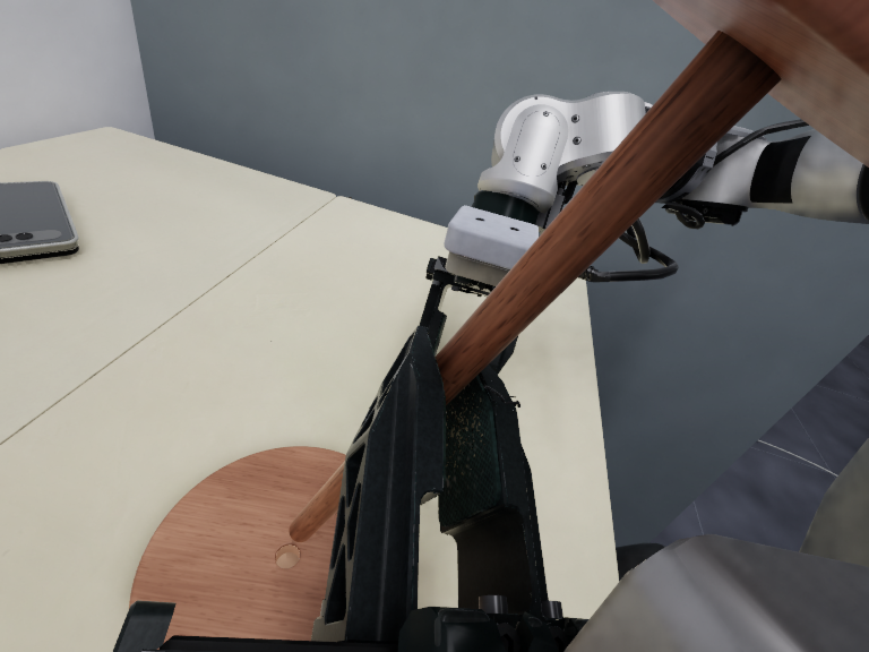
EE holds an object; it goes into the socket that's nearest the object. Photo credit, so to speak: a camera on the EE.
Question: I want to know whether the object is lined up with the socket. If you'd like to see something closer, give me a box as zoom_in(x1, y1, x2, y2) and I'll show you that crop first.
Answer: zoom_in(230, 470, 360, 600)
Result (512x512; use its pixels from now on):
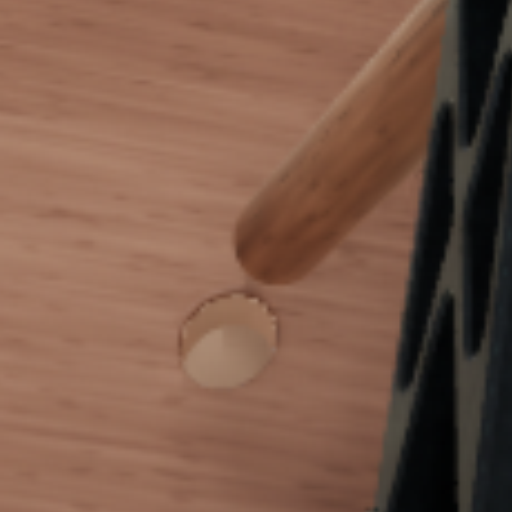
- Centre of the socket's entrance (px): (228, 338)
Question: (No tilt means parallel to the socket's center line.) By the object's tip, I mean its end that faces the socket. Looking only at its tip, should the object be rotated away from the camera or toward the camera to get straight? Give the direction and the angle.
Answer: Toward the camera, 12°
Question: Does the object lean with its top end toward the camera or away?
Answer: toward
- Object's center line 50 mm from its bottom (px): (410, 99)
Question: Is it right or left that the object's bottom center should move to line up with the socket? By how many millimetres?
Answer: Left, 6.2 mm
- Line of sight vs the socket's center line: 24°
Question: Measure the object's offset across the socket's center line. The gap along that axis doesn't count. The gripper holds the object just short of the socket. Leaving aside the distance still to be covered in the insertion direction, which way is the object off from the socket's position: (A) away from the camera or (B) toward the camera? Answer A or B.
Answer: B
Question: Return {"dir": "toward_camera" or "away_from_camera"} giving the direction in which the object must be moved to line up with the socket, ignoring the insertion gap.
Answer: {"dir": "away_from_camera"}
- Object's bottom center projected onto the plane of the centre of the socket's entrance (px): (275, 354)
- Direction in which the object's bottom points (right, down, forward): [-0.48, 0.60, 0.64]
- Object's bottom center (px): (279, 236)
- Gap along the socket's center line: 33.1 mm
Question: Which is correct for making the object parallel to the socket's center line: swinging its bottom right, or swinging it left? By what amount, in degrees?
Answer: Right, 15°
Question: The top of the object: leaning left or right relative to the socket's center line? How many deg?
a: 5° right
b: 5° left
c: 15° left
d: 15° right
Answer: d
